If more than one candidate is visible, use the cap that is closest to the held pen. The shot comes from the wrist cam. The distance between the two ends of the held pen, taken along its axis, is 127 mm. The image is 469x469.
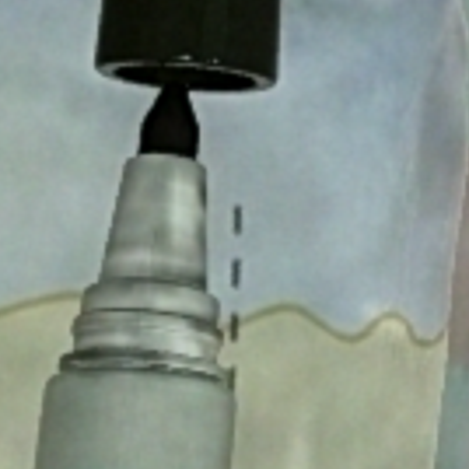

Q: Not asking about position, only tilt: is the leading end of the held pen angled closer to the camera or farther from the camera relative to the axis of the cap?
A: Farther
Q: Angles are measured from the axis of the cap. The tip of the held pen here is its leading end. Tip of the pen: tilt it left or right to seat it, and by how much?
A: Left by 2°
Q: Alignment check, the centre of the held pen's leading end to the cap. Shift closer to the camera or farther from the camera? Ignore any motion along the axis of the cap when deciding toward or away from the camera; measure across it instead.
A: Farther
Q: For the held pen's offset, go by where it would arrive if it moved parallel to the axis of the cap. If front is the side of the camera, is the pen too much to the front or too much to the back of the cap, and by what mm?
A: Too much to the front, 3.5 mm.
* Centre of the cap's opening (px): [186, 78]
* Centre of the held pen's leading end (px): [175, 83]
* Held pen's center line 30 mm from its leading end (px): [138, 427]
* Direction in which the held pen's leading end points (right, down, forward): [0.05, -0.95, 0.32]
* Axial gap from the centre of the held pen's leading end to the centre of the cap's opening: 1.1 mm
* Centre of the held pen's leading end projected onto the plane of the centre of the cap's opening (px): [176, 71]
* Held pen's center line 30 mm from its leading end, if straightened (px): [147, 431]
